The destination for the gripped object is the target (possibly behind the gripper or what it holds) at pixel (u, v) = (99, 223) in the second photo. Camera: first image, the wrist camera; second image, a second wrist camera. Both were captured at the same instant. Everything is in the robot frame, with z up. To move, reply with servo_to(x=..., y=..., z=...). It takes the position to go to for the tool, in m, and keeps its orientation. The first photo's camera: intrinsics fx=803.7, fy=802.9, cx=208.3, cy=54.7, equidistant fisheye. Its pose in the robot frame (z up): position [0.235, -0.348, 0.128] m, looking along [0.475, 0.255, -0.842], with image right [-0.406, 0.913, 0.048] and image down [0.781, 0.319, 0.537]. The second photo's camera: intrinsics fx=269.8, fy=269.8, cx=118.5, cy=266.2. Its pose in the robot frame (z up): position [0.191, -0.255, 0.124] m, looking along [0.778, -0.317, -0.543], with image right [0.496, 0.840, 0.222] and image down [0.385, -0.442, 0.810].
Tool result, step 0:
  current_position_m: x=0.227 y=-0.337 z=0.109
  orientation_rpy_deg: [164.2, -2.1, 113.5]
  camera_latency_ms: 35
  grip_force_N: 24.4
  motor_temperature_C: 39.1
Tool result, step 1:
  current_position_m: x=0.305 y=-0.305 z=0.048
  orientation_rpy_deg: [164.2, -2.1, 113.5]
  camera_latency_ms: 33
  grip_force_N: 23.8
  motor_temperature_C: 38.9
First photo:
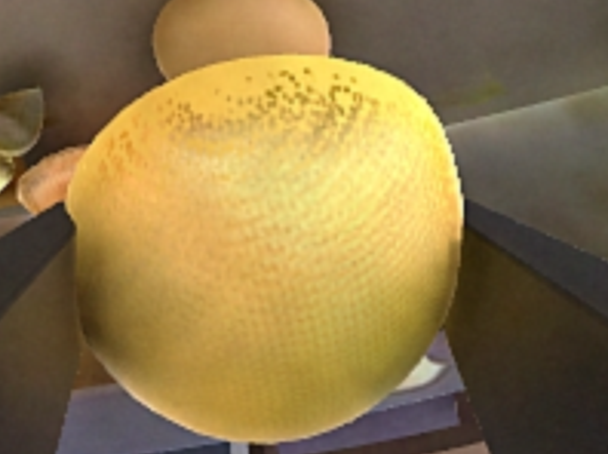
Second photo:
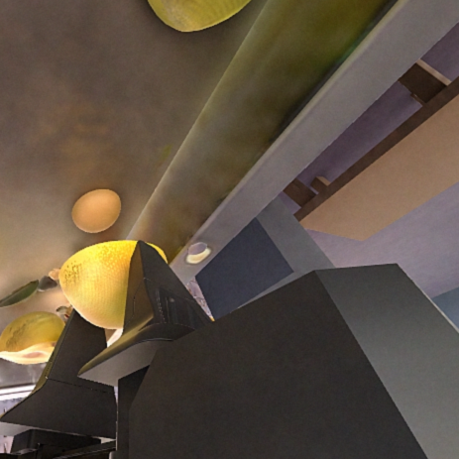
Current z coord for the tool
0.048
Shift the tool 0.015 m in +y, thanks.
servo_to(x=0.305, y=-0.290, z=0.048)
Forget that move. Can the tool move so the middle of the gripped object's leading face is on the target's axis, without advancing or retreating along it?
servo_to(x=0.303, y=-0.306, z=0.048)
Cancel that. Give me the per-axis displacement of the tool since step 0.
x=0.078 y=0.032 z=-0.061
